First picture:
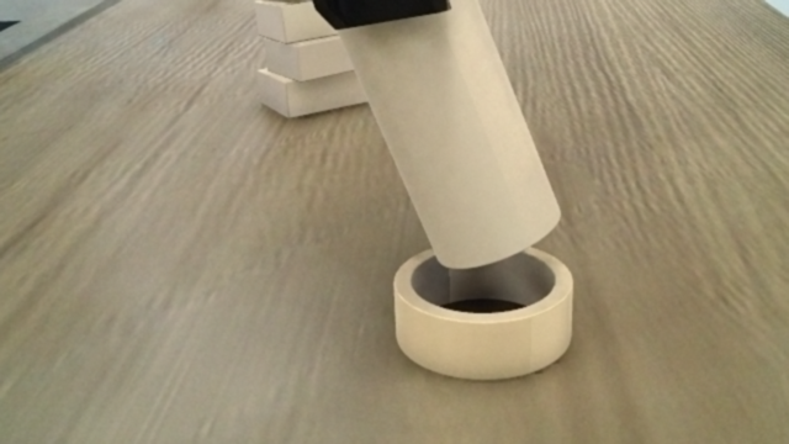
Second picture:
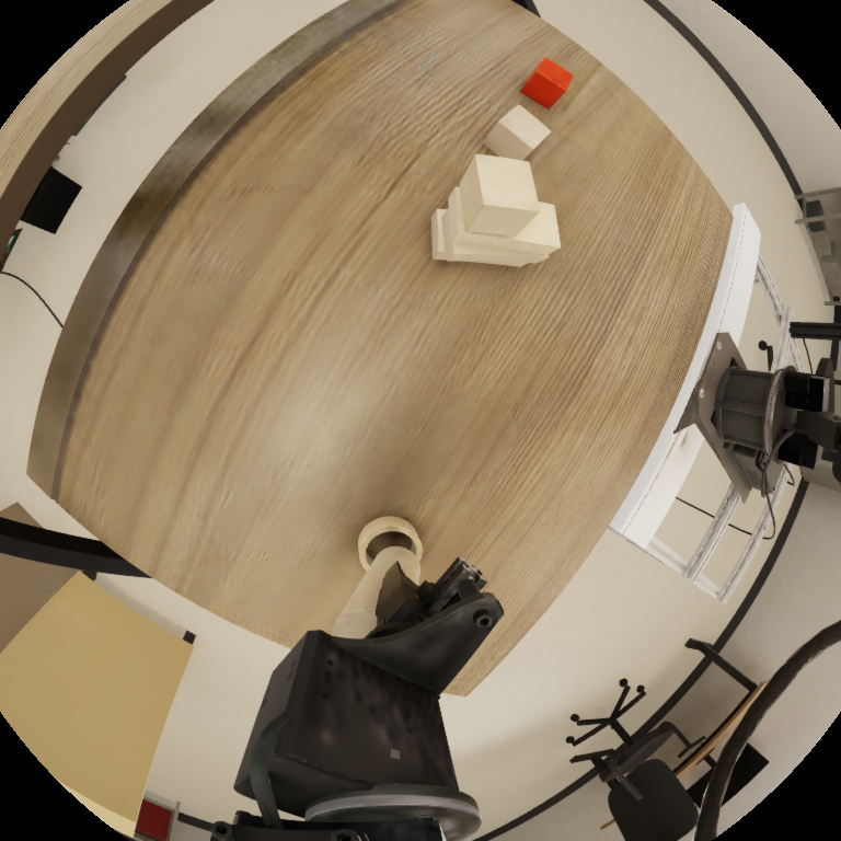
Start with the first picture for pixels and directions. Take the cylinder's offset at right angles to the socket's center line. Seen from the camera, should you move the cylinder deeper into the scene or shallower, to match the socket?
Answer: Deeper
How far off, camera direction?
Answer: 2.2 mm too close to the camera.
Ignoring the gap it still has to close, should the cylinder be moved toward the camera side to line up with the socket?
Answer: No
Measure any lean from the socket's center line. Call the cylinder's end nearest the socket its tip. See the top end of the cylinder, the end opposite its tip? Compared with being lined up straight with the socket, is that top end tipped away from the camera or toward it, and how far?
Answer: Away from the camera, 3.0 degrees.
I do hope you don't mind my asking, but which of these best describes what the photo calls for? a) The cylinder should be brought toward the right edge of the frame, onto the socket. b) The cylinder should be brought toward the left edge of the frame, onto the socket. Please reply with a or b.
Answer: b
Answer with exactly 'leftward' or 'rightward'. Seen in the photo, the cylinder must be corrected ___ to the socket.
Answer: leftward
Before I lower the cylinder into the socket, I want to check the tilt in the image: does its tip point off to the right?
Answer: Yes
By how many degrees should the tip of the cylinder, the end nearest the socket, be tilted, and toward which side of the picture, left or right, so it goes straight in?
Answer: 20.9° to the left
